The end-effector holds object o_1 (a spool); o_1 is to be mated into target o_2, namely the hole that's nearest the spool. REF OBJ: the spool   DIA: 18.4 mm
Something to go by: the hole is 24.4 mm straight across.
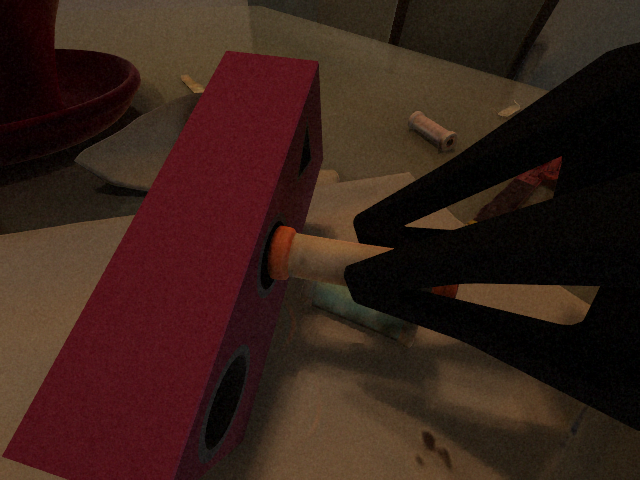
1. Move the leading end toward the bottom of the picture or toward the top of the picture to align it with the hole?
Down
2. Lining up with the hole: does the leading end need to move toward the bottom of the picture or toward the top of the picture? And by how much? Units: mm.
1.3 mm down
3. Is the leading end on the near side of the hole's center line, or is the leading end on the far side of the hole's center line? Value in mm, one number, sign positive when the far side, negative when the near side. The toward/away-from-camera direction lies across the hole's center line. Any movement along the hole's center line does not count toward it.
-1.6
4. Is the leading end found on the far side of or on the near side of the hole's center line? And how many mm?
1.6 mm to the near side
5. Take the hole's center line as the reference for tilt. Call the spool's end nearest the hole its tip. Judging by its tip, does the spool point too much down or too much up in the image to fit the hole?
down
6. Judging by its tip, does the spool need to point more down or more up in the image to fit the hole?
up
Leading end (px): [274, 251]
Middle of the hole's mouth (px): [273, 255]
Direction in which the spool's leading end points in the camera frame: [-0.98, -0.15, 0.13]
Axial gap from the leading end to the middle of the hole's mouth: 0.6 mm
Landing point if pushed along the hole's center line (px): [273, 251]
